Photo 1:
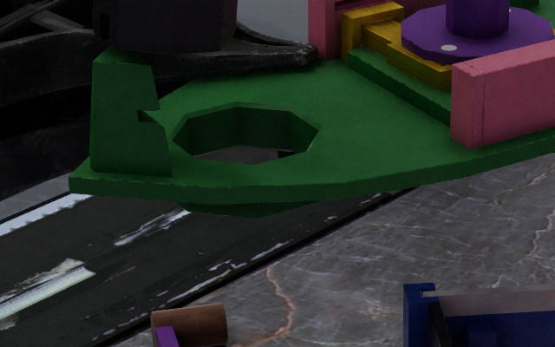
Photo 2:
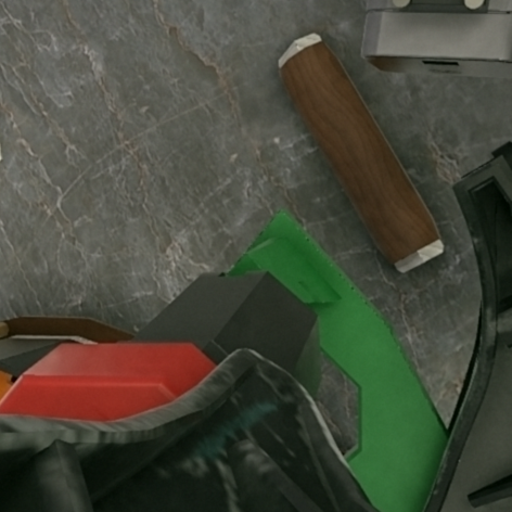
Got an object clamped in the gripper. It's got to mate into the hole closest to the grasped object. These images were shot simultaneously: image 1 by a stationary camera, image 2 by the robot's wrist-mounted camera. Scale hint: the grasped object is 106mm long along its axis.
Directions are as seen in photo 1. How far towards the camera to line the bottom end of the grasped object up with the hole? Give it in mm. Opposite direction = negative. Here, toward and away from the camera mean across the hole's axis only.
-13.3

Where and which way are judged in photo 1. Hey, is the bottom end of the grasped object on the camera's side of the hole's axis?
yes

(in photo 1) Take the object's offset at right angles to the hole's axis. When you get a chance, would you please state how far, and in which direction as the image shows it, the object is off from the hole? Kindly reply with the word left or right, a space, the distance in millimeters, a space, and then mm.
left 24.8 mm

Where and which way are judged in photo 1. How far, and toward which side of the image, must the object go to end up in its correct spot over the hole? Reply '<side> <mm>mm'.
right 24.8mm

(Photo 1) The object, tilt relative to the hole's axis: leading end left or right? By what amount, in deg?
left, 6°

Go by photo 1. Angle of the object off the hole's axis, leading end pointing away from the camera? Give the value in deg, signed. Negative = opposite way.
-9

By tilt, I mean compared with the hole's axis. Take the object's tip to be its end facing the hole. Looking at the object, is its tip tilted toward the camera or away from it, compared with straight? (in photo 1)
toward

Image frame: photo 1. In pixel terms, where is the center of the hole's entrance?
(246, 132)

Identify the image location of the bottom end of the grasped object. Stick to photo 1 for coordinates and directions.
(163, 39)

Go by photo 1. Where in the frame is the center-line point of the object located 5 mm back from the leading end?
(164, 23)

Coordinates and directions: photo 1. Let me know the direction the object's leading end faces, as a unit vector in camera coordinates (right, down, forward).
[-0.07, 0.95, 0.29]

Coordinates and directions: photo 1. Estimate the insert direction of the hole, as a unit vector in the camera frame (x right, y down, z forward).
[0.02, 0.90, 0.43]

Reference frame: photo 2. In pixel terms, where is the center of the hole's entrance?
(283, 414)

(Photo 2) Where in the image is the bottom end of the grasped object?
(243, 342)

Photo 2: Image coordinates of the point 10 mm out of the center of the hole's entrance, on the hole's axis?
(275, 421)

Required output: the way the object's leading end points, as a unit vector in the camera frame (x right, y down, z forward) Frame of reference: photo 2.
[0.36, -0.28, 0.89]

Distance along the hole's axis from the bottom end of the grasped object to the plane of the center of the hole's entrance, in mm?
38.7 mm

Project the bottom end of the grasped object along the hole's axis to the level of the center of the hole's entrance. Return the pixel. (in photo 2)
(280, 324)

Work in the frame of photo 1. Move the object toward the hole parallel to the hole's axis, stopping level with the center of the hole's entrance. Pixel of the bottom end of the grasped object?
(170, 153)

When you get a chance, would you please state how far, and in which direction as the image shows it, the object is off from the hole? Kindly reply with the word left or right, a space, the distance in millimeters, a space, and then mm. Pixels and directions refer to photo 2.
left 1.7 mm

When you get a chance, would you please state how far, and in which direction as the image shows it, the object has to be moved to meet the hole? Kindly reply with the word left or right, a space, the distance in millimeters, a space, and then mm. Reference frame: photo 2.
right 1.7 mm
